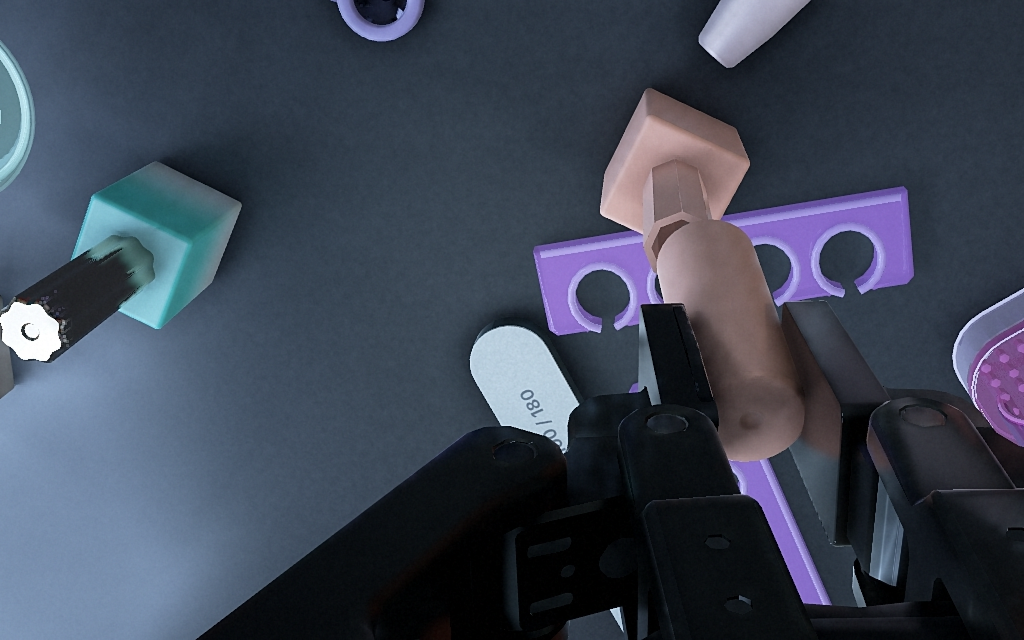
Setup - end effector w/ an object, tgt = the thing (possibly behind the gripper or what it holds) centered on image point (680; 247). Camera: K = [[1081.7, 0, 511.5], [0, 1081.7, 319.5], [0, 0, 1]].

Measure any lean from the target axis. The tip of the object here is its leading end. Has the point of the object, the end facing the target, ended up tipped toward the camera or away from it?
Toward the camera

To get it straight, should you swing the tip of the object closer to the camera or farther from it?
farther

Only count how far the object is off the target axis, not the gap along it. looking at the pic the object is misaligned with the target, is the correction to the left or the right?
to the left

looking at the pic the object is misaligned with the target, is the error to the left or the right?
to the right

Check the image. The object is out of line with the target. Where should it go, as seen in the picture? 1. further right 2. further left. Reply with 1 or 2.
2

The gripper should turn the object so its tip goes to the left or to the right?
So the tip goes to the right.

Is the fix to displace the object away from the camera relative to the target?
No
